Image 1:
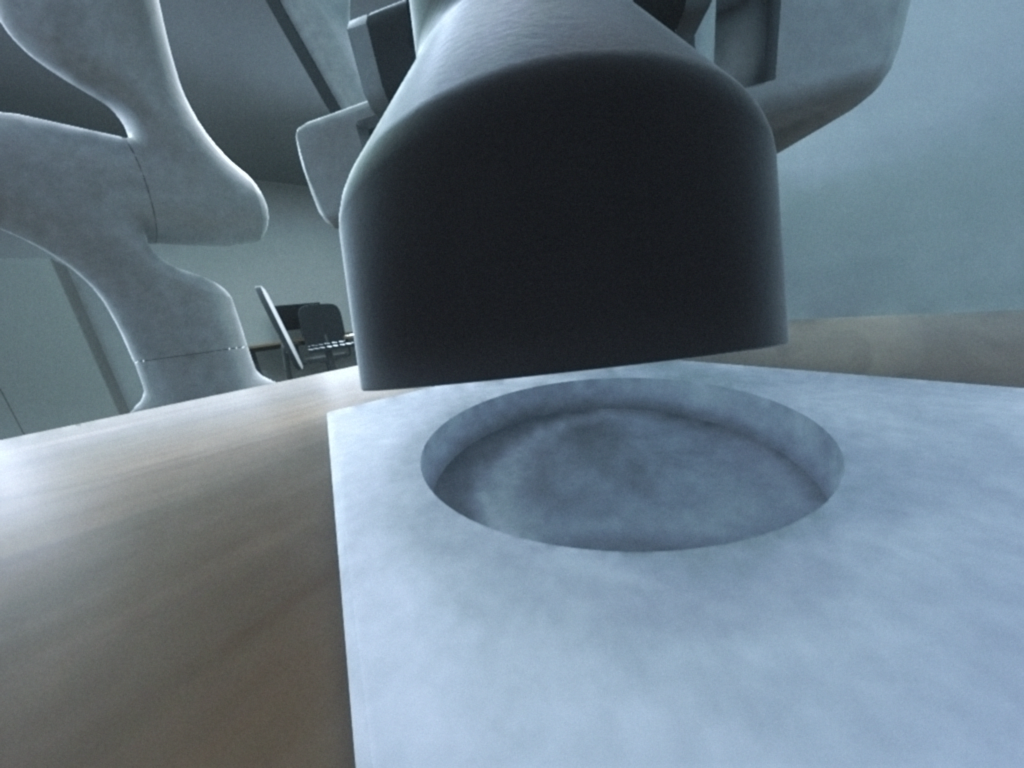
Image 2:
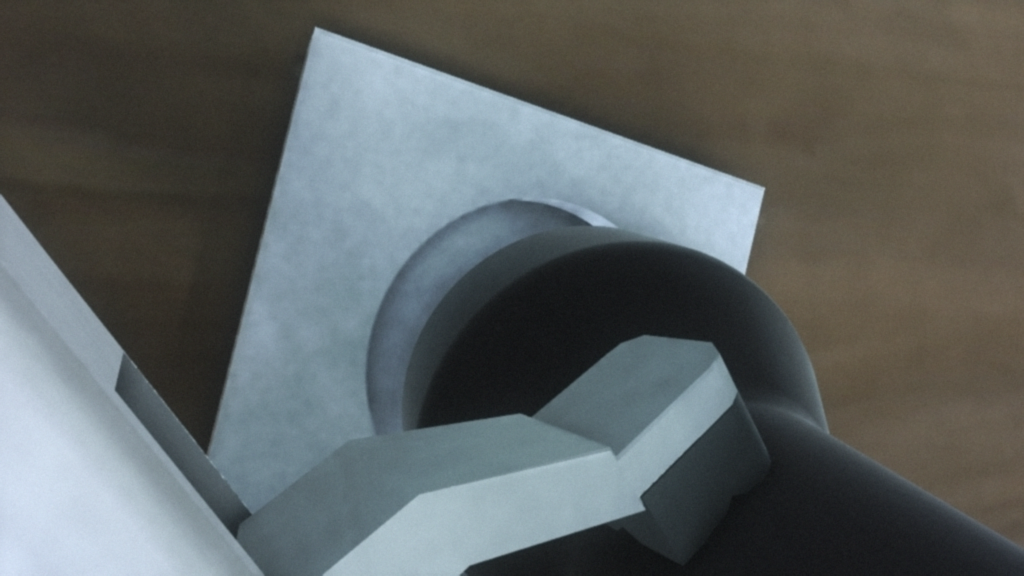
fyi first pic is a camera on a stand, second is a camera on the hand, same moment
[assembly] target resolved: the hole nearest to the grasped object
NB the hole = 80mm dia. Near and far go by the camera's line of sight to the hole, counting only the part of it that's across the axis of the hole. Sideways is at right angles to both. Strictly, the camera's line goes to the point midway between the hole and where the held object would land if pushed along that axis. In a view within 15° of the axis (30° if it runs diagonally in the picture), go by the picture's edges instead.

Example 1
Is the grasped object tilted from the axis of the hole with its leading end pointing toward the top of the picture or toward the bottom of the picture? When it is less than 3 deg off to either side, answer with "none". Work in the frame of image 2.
Up

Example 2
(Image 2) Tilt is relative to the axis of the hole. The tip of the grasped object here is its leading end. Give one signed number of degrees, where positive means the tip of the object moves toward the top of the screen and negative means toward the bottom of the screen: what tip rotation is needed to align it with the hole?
-10

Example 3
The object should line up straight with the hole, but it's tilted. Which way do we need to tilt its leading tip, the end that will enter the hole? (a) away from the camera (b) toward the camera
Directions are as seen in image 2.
b

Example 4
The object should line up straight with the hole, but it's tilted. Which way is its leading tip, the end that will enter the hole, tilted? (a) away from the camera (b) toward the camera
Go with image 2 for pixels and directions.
a

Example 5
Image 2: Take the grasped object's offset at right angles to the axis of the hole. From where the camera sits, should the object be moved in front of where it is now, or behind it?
in front

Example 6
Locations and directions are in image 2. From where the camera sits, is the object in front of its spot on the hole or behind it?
behind
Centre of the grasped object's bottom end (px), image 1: (555, 367)
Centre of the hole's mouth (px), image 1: (596, 421)
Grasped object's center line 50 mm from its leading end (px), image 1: (530, 137)
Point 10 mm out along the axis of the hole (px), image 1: (593, 379)
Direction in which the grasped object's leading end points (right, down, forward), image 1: [0.11, 0.99, 0.05]
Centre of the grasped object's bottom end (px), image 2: (580, 402)
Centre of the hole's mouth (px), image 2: (534, 366)
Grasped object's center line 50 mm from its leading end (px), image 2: (680, 511)
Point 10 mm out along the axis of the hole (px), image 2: (551, 373)
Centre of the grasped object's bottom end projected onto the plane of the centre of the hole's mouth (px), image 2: (554, 390)
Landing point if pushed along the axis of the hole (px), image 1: (560, 424)
